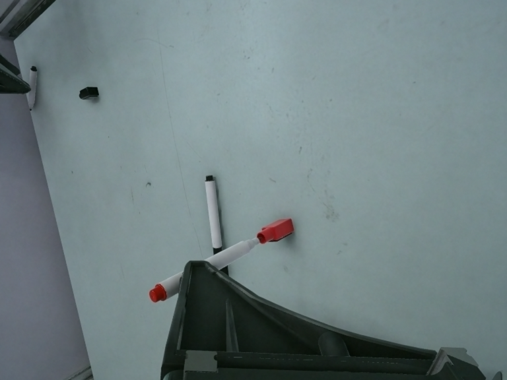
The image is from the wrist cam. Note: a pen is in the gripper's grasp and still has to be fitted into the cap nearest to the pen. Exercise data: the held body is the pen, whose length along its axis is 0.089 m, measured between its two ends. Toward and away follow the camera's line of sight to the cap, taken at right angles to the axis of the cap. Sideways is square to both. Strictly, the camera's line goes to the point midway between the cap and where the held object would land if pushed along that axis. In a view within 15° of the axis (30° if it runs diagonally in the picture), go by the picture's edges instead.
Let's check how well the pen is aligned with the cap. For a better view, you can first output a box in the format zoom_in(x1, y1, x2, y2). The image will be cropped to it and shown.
zoom_in(230, 190, 330, 290)
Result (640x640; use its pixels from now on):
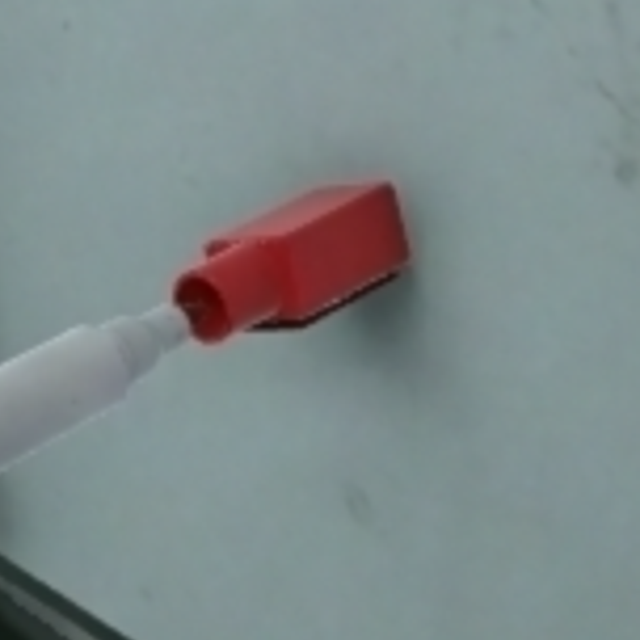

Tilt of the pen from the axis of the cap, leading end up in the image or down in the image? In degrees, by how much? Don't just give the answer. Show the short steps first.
Leading end at (202, 309)
20 mm back along its center line: (84, 372)
If it were straight, that would be at (82, 372)
The difference has a component of 1.1 px down in the image
At about 9.78 px/mm, that's 1.1 / 9.78 = 0.1 mm
Its rear end leans asin(0.1 / 20) = 0° that way
Answer: 0°

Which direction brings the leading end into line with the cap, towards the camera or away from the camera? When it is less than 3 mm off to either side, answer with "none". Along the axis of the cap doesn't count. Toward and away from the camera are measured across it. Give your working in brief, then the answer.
Leading end at (202, 309), cap at (201, 307)
Gap along the axis ≈ 9.9 mm
Pushed straight in, it lands at (256, 280)
Its miss has a component of 61.2 px towards the camera
Scale that way ≈ 6.27 px/mm
Offset = 61.2 / 6.27 = 9.8 mm
Answer: away

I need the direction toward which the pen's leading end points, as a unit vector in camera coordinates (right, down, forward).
[0.63, -0.22, 0.75]

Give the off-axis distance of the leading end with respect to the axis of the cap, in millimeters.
9.8
